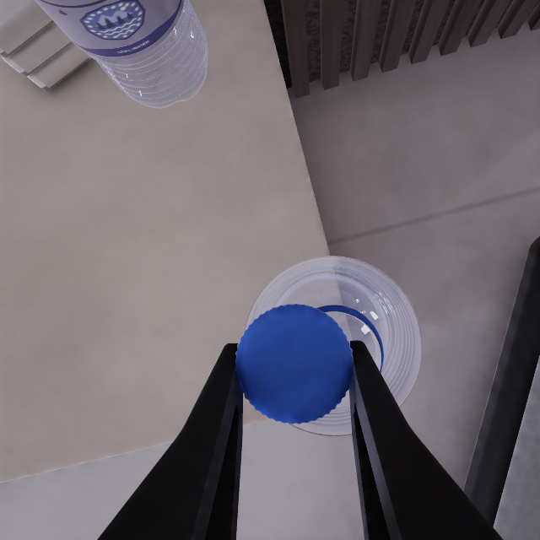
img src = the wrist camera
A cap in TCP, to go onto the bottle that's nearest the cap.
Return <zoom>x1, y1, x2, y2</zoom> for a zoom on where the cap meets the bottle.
<zoom>140, 260, 420, 540</zoom>
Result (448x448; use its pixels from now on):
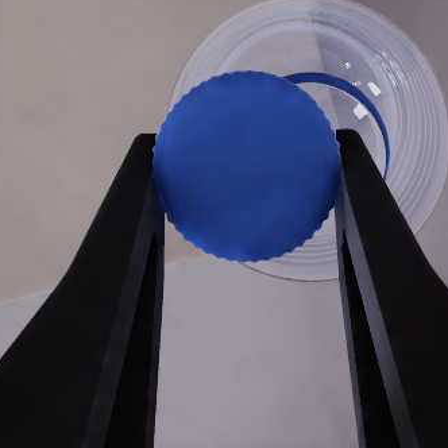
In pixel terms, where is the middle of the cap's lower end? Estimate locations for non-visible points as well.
x=247, y=161
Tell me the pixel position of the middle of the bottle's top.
x=312, y=156
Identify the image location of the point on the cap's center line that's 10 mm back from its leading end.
x=246, y=165
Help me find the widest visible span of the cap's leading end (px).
184
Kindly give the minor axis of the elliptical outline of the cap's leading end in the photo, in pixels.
180
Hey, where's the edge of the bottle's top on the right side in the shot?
x=386, y=157
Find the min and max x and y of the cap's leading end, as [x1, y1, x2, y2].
[157, 71, 338, 254]
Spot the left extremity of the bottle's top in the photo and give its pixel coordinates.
x=238, y=156
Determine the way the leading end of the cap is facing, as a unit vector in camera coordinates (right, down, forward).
[0.06, 0.12, 0.99]
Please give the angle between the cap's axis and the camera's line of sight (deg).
3
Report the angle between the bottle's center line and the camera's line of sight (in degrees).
5
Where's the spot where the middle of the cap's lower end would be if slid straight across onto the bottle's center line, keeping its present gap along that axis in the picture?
x=314, y=163
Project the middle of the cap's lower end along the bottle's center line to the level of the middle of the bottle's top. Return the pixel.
x=250, y=155
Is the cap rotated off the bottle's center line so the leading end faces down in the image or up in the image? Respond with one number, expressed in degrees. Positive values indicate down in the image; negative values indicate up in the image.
+3
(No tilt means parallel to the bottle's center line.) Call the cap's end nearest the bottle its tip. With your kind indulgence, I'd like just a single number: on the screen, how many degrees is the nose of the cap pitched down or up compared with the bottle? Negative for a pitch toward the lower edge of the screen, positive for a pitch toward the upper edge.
-3°
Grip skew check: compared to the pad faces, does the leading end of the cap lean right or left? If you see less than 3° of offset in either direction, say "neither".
neither
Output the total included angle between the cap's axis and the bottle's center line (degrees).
3
